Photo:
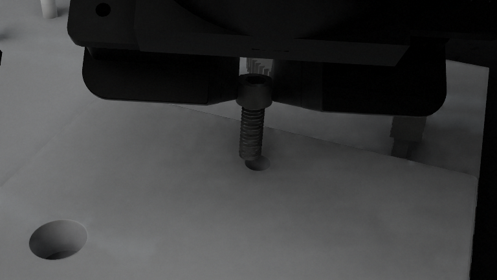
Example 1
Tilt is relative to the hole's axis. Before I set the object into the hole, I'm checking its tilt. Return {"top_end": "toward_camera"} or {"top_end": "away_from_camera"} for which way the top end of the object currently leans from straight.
{"top_end": "away_from_camera"}

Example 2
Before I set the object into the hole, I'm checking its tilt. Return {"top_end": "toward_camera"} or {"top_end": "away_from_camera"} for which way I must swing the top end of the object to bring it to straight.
{"top_end": "toward_camera"}

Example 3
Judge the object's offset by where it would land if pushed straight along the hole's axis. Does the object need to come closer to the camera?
No.

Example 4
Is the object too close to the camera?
Yes.

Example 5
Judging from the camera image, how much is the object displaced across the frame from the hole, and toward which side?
3.0 mm toward the left

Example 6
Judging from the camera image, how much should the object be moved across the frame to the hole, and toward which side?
3.0 mm toward the right
